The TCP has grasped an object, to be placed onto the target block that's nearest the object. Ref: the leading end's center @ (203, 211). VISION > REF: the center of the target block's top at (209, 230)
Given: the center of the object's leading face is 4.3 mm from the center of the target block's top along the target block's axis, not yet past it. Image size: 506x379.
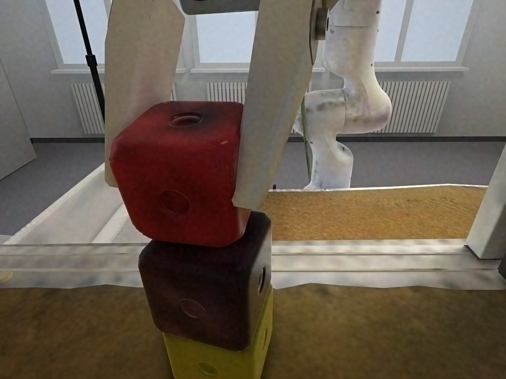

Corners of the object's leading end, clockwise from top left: (177, 181), (259, 187), (239, 252), (136, 241)
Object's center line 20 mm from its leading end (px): (193, 160)
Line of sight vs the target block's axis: 53°
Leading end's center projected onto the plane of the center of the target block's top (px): (204, 221)
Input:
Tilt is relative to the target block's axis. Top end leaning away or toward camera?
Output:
toward
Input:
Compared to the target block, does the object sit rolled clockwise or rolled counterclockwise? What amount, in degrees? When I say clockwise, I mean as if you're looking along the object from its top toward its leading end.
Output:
Counterclockwise, 5°
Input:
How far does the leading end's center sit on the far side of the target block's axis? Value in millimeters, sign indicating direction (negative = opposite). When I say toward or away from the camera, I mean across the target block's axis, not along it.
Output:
5
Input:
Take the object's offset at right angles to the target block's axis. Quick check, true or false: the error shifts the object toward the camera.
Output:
False
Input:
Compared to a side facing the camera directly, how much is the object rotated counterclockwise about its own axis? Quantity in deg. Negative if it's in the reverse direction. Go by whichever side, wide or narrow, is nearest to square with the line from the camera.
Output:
-26
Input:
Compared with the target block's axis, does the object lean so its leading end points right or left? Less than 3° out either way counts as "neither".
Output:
Right
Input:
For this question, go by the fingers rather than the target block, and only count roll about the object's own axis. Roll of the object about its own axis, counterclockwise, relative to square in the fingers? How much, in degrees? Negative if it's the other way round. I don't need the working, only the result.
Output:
6
